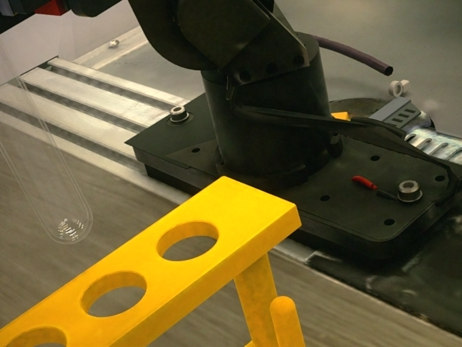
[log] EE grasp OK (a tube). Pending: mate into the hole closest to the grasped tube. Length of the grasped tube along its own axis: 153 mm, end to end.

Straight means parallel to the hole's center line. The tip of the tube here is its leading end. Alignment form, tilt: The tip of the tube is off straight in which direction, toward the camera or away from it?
The tip is off straight by 10° toward the camera.
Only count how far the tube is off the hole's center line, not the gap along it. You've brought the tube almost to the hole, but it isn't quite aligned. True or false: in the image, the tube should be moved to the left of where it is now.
False
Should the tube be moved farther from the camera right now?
Yes
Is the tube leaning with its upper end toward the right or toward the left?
Its upper end is leaning toward the left.
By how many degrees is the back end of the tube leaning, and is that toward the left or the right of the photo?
7°, toward the left.
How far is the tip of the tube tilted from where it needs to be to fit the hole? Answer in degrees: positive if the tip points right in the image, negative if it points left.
+7°
